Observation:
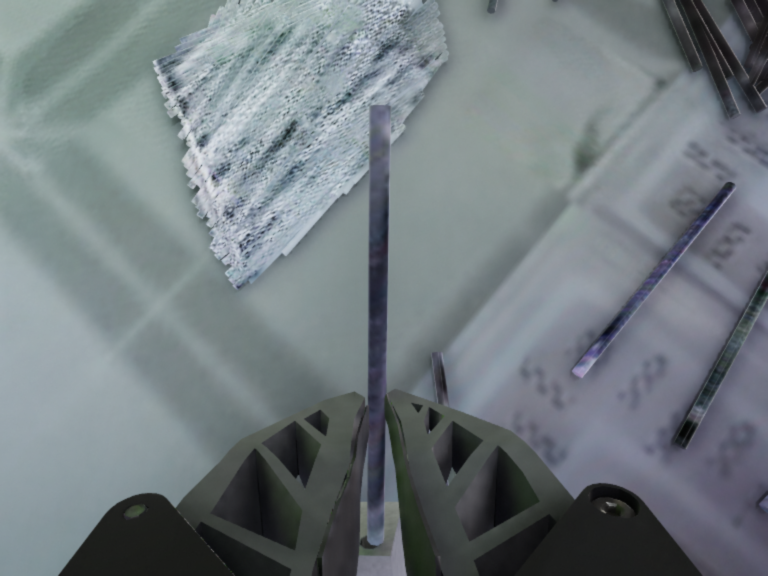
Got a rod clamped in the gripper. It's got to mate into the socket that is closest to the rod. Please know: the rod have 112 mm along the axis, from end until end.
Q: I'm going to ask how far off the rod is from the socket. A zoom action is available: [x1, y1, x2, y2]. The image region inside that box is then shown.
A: [290, 406, 460, 576]
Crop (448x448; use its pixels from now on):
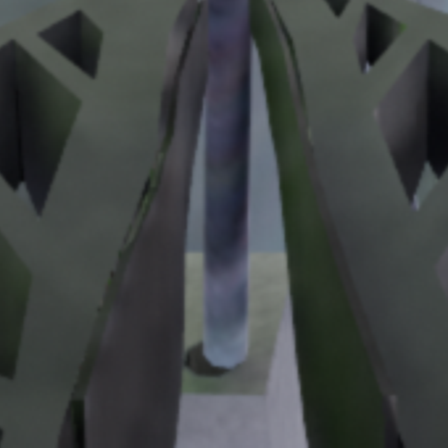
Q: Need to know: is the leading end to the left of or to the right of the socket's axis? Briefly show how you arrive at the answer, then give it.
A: Leading end at (225, 350), socket at (213, 357)
Gap along the axis ≈ 2.6 mm
Pushed straight in, it lands at (228, 373)
Its miss has a component of 13.0 px to the right
Scale that way ≈ 9.46 px/mm
Offset = 13.0 / 9.46 = 1.4 mm
=> Right
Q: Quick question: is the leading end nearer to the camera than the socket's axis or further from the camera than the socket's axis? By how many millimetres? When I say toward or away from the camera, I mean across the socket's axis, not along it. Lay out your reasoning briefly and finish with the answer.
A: Leading end at (225, 350), socket at (213, 357)
Gap along the axis ≈ 2.6 mm
Pushed straight in, it lands at (228, 373)
Its miss has a component of 18.4 px nearer to the camera
Scale that way ≈ 6.11 px/mm
Offset = 18.4 / 6.11 = 3.0 mm
=> 3.0 mm nearer
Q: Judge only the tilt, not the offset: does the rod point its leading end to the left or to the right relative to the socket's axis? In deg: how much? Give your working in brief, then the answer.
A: Leading end at (225, 350)
30 mm back along its center line: (228, 101)
If it were straight, that would be at (195, 79)
The difference has a component of 29.3 px to the right
At about 10.03 px/mm, that's 29.3 / 10.03 = 2.9 mm
Its back end leans asin(2.9 / 30) = 6° that way, so its leading end points to the left
=> 6° left
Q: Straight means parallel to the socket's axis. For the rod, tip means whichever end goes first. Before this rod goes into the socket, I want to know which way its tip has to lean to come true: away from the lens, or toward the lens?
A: Toward the lens
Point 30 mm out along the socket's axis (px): (183, 93)
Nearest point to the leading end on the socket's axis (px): (210, 334)
